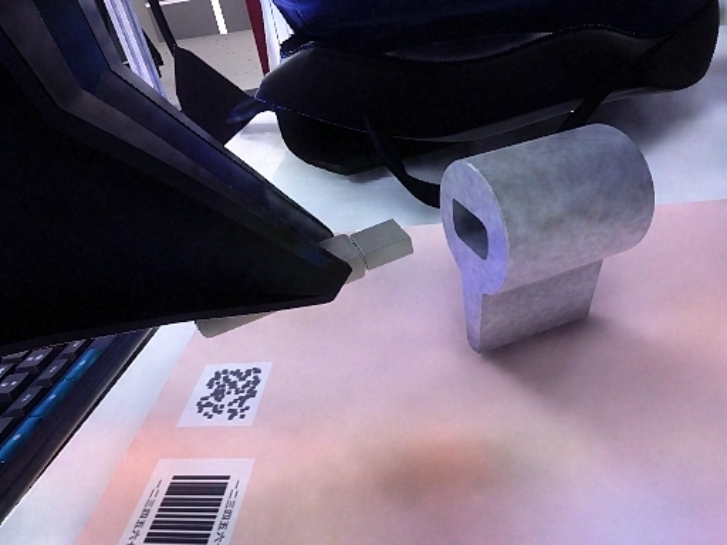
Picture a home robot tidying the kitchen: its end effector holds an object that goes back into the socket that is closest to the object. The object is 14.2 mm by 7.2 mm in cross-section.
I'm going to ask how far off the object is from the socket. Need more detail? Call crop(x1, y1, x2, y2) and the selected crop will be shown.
crop(350, 80, 610, 340)
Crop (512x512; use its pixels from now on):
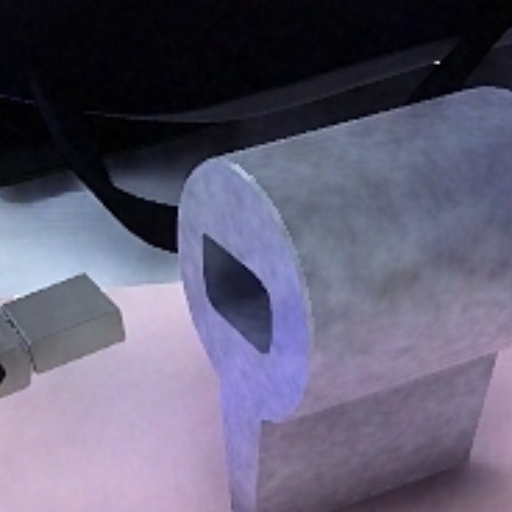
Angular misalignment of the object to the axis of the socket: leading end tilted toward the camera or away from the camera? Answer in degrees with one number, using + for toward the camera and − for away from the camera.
2
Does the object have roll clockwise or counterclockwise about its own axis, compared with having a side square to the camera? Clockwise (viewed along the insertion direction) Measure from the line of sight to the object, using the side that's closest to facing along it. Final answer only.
clockwise
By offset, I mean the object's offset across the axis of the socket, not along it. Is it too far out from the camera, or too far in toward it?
Too far out from the camera, 2.8 mm.
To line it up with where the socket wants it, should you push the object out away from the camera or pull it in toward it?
Pull in
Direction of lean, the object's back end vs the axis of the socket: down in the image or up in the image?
down
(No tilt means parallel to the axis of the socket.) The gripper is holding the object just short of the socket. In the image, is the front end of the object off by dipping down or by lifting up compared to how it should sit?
up
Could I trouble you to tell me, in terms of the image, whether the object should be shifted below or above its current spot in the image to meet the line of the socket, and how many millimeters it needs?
Below, 3.4 mm
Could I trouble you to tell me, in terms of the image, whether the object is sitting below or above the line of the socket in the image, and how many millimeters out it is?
Above, 3.4 mm
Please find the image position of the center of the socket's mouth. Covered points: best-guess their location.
(235, 294)
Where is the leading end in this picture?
(106, 304)
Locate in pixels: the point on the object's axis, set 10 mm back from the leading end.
(32, 333)
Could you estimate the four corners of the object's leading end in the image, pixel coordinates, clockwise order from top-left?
(84, 270), (121, 308), (128, 340), (91, 301)
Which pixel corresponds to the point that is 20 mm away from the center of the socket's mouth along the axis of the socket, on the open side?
(86, 339)
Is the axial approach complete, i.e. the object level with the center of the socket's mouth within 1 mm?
no
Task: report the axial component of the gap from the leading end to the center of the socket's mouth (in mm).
15.6 mm
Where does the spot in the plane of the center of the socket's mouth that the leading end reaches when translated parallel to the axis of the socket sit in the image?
(219, 271)
